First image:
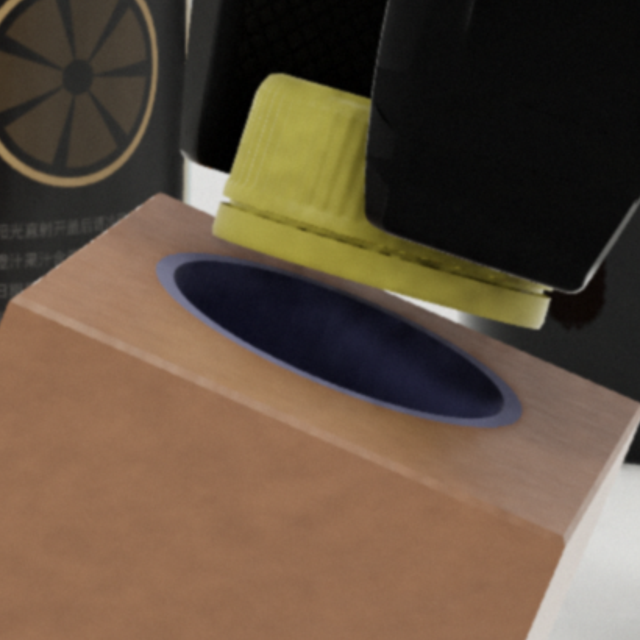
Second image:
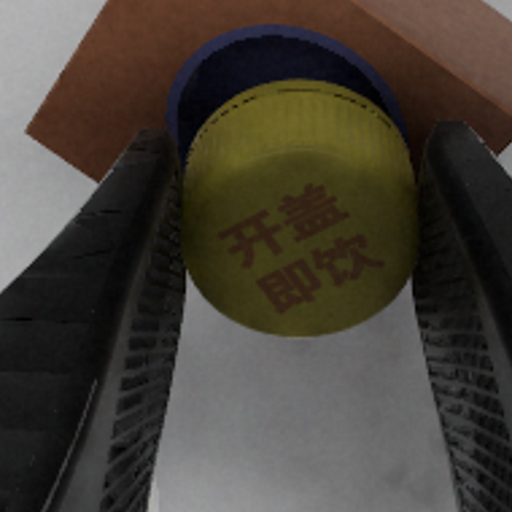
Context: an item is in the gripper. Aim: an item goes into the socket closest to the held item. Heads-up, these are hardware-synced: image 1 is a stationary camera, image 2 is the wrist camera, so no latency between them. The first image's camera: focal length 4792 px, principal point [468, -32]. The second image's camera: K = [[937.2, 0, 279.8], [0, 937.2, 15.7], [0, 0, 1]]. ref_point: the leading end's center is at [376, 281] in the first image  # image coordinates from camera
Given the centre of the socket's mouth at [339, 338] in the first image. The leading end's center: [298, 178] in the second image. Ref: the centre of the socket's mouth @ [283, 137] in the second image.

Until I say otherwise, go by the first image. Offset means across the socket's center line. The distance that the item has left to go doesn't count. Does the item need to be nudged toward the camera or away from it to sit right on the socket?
Toward it

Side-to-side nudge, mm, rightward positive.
-1.1 mm

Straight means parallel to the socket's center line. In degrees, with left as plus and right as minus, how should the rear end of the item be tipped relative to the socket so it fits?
-6°

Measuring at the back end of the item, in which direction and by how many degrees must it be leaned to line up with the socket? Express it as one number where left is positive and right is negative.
-6°

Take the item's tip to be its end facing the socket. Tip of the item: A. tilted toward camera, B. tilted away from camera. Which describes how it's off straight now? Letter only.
A

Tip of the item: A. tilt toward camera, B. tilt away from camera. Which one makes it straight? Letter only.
B
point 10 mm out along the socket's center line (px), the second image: [266, 176]
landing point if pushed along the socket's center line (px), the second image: [305, 158]
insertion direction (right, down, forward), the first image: [-0.38, 0.91, 0.16]
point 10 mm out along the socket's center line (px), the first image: [381, 236]
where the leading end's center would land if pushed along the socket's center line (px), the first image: [355, 332]
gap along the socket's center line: 5.1 mm
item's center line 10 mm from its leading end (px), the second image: [299, 222]

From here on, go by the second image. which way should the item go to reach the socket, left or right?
left

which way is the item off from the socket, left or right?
right
